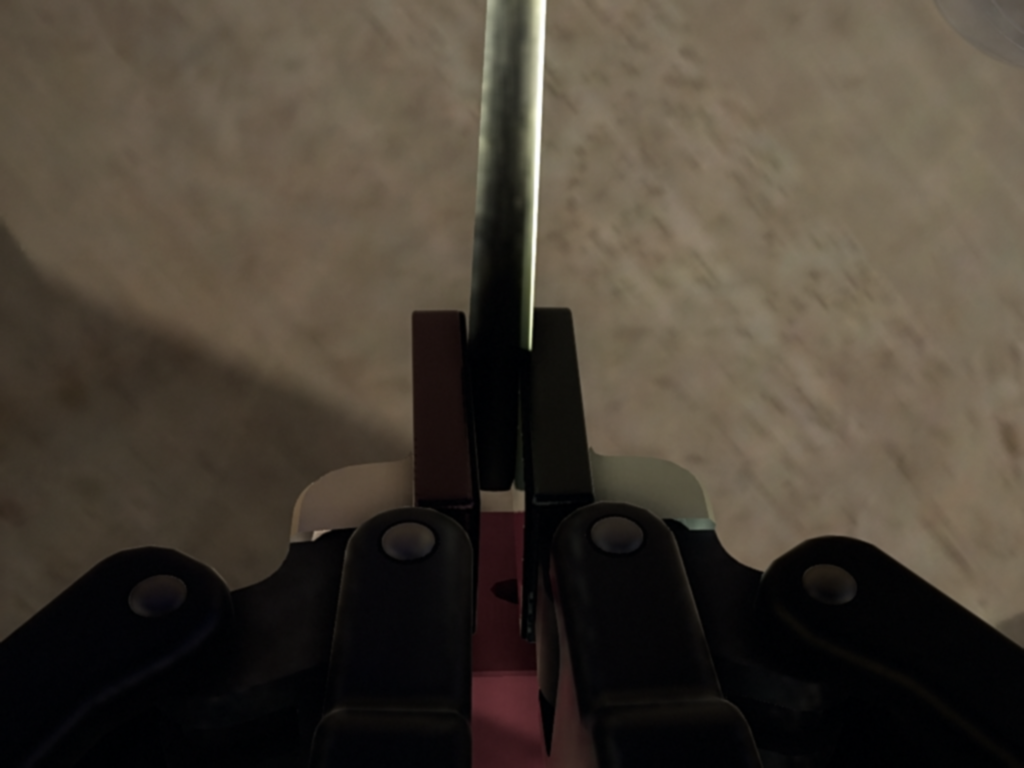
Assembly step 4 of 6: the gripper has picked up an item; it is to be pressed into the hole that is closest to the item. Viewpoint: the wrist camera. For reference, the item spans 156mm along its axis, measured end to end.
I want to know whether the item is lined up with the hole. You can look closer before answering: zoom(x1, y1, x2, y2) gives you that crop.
zoom(270, 298, 740, 768)
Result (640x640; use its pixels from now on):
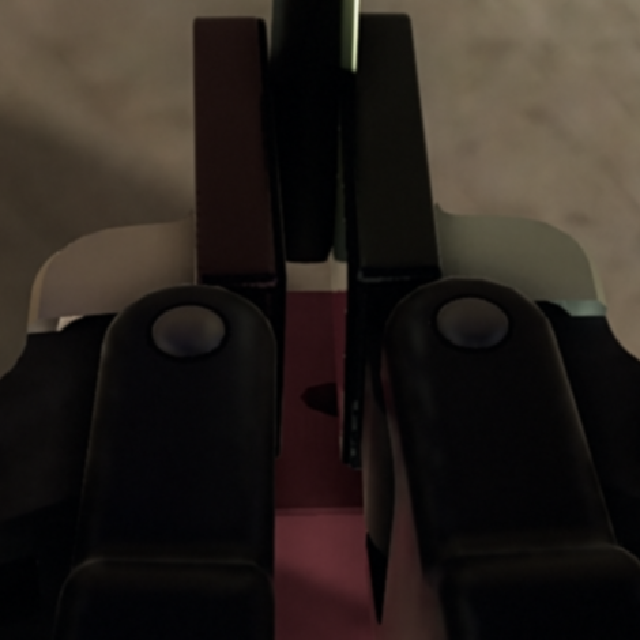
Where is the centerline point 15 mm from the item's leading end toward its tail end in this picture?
(309, 126)
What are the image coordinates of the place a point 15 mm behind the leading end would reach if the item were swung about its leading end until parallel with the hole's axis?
(309, 116)
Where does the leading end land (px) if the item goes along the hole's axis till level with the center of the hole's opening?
(296, 414)
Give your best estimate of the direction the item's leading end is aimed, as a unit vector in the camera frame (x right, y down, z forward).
[-0.05, 0.82, 0.57]
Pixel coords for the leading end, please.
(303, 260)
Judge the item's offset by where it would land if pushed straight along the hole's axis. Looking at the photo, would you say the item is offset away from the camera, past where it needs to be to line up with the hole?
No
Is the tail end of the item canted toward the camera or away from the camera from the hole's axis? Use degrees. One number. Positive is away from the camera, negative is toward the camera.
-6.2
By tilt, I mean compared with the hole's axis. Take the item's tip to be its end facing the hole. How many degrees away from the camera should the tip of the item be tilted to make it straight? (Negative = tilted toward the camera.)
-6.2°
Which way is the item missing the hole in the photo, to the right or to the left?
It's missing it to the left.
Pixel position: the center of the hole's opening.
(361, 401)
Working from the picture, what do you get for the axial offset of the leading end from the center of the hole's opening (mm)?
18.1 mm
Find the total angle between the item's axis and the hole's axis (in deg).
6.2°
